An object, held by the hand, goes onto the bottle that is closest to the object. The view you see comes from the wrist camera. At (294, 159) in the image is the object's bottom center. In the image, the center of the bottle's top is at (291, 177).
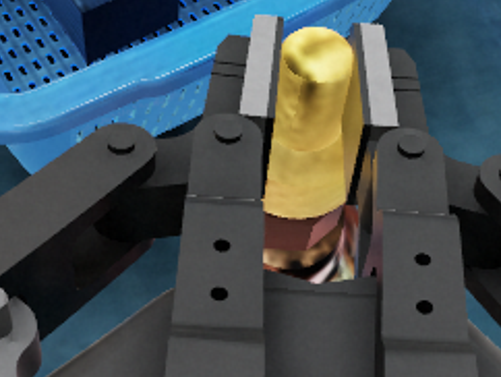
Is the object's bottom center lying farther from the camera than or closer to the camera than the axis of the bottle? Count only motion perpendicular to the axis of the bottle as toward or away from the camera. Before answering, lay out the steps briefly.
Bottom at (294, 159), bottle at (291, 177)
Gap along the axis ≈ 2.3 mm
Pushed straight on, it lands at (293, 164)
Its miss has a component of 13.2 px farther from the camera
Scale that way ≈ 3.22 px/mm
Offset = 13.2 / 3.22 = 4.1 mm
Answer: Farther
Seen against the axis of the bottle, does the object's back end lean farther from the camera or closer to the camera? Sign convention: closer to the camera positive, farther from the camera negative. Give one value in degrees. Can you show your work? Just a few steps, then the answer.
If it were straight, the object would be seen about 34° from end-on
It's seen about 31° from end-on
Its back end leans 34 - 31 = 3° closer to the camera, so its bottom points farther from the camera
Answer: +3
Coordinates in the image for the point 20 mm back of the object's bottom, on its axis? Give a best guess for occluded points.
(304, 117)
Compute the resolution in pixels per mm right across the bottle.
3.9
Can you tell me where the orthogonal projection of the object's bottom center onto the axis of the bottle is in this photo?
(292, 172)
